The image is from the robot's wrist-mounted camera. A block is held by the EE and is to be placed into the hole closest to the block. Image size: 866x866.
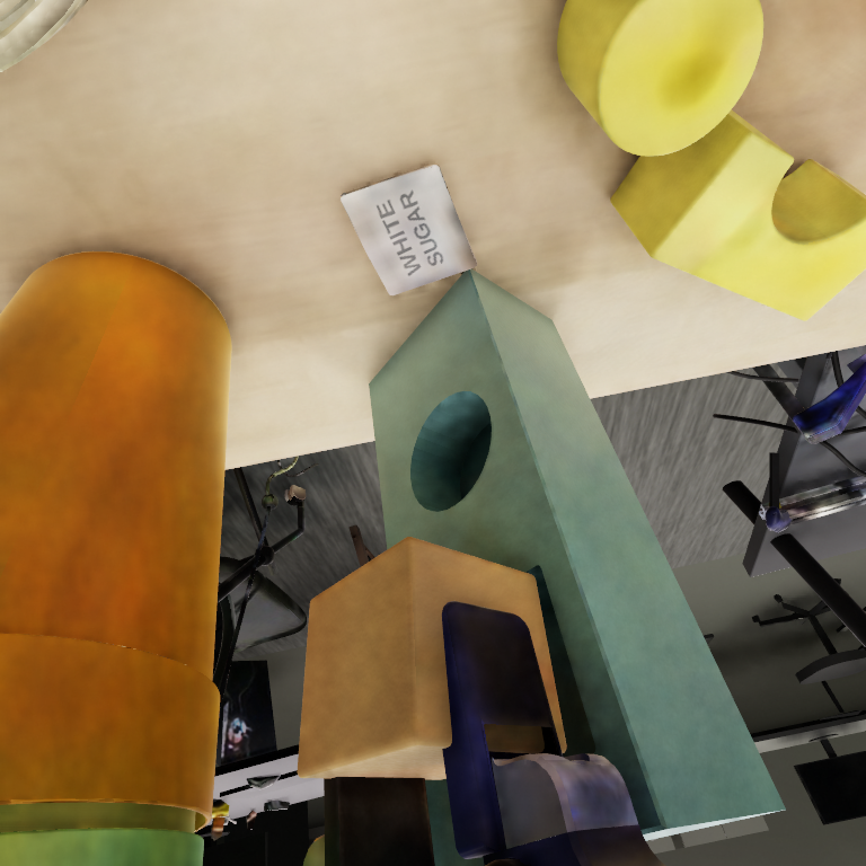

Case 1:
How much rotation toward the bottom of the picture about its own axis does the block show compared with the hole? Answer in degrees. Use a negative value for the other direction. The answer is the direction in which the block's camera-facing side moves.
5
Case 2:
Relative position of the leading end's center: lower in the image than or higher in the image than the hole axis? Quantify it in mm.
higher, 0.7 mm
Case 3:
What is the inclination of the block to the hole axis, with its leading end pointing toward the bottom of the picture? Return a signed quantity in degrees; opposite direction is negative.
3
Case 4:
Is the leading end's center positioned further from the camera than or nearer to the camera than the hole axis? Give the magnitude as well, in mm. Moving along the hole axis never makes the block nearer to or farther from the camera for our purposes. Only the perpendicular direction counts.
further, 0.2 mm
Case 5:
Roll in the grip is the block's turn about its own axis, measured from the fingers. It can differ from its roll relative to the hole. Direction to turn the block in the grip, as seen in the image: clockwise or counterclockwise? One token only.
counterclockwise
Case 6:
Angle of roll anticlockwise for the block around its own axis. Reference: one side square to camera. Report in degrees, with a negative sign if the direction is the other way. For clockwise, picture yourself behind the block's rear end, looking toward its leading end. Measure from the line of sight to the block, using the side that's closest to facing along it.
19
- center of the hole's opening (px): [499, 681]
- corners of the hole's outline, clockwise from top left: [431, 632], [539, 563], [598, 753], [457, 802]
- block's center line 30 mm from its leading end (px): [380, 660]
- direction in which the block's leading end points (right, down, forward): [0.77, 0.35, 0.53]
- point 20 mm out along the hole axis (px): [430, 675]
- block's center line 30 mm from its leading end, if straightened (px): [378, 667]
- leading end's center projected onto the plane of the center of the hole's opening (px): [498, 678]
